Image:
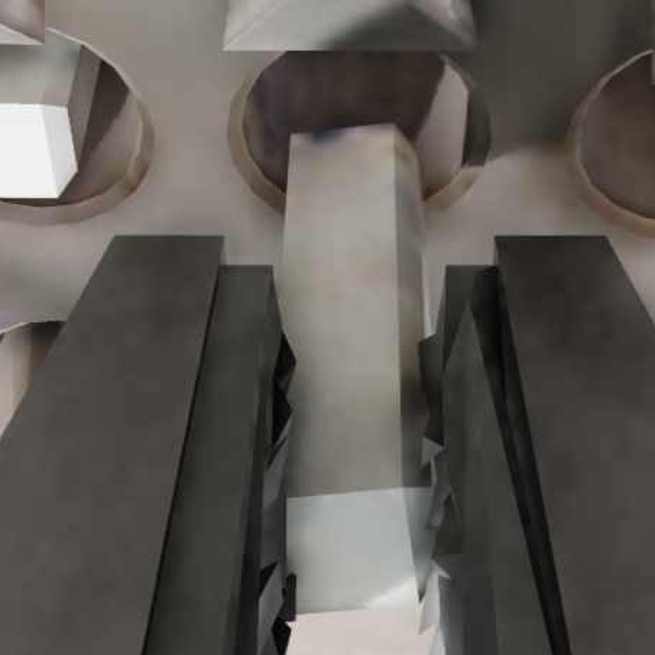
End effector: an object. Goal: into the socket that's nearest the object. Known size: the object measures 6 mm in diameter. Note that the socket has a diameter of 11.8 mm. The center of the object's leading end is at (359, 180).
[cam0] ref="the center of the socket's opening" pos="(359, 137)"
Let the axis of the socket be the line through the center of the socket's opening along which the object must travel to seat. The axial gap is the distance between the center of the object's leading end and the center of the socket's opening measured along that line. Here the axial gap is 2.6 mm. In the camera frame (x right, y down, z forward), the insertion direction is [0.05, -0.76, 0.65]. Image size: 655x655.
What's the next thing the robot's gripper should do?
Tilt the object's back end 10° to the far side, pivoting on its leading end. Then push it straight in.
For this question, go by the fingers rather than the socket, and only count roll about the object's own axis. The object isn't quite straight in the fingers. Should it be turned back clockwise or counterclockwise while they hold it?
It should be turned back clockwise, 7 degrees.
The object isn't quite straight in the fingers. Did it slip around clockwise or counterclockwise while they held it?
It slipped around counterclockwise, 7 degrees.
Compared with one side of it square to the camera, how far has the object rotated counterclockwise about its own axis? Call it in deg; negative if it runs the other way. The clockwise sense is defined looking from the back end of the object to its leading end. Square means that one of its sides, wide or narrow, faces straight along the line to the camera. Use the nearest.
7
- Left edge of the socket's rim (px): (238, 131)
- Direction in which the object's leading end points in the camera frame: [0.02, -0.64, 0.77]
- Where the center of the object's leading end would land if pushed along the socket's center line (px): (361, 145)
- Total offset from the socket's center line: 0.5 mm
